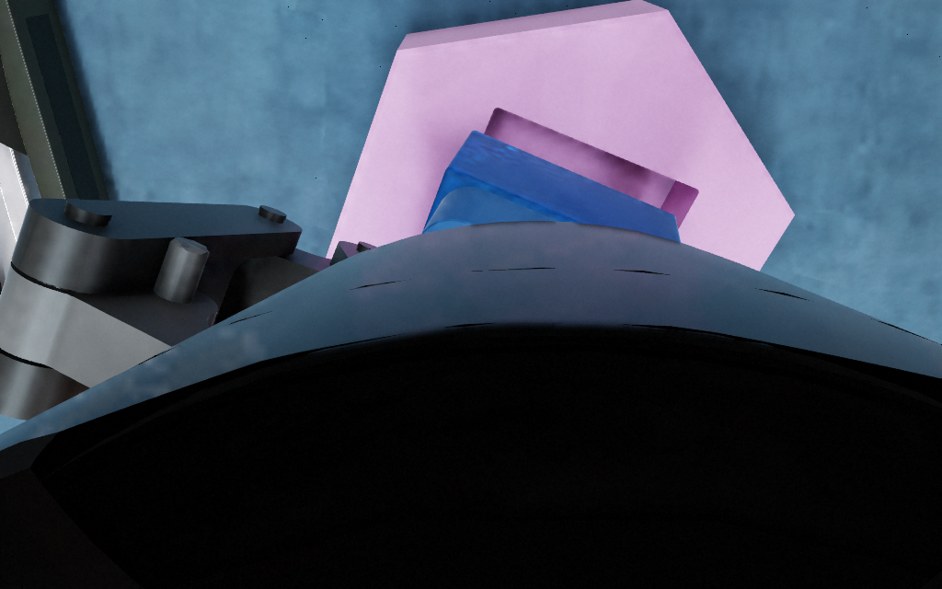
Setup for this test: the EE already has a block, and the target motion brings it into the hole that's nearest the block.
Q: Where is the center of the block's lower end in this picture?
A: (531, 264)
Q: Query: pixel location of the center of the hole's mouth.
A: (552, 247)
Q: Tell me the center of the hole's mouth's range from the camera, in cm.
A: 24.3 cm
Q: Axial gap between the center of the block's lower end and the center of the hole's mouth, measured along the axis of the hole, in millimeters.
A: 12.4 mm
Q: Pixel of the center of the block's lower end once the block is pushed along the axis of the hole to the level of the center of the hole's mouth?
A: (528, 249)
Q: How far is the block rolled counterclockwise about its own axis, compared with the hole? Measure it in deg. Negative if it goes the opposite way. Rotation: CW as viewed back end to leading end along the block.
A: 1
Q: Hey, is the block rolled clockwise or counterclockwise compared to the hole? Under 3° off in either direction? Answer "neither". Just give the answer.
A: neither
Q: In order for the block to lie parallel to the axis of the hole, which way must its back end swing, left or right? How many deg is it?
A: right, 10°
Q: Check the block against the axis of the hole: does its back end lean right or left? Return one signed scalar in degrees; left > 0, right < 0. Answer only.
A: 10
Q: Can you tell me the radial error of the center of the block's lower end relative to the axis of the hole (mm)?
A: 7.9 mm
